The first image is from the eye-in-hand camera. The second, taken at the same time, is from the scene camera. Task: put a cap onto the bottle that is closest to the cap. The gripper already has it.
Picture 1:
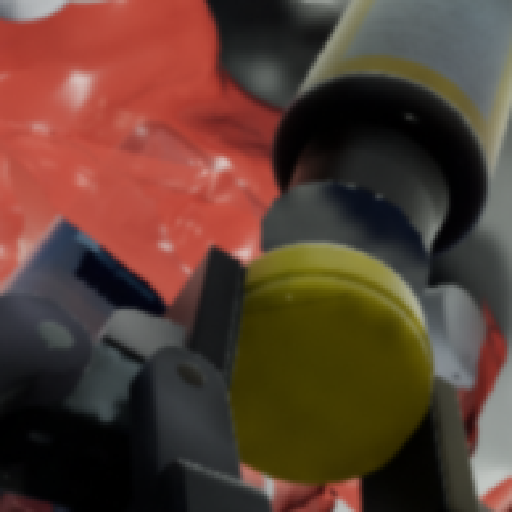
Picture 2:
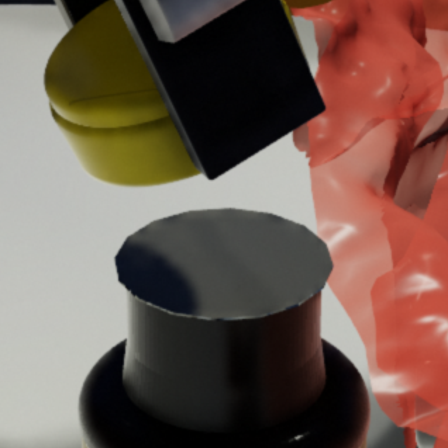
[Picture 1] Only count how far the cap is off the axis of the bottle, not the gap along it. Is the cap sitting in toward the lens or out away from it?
in
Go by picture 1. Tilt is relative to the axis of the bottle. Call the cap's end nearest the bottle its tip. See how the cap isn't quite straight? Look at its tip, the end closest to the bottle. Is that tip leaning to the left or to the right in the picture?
Left
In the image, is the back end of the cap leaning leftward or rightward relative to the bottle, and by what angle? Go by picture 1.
Rightward, 11°
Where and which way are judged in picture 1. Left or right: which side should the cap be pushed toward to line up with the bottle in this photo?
left
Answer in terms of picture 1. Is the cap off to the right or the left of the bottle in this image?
The right
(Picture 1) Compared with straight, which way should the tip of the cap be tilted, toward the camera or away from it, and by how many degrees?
Toward the camera, 19°
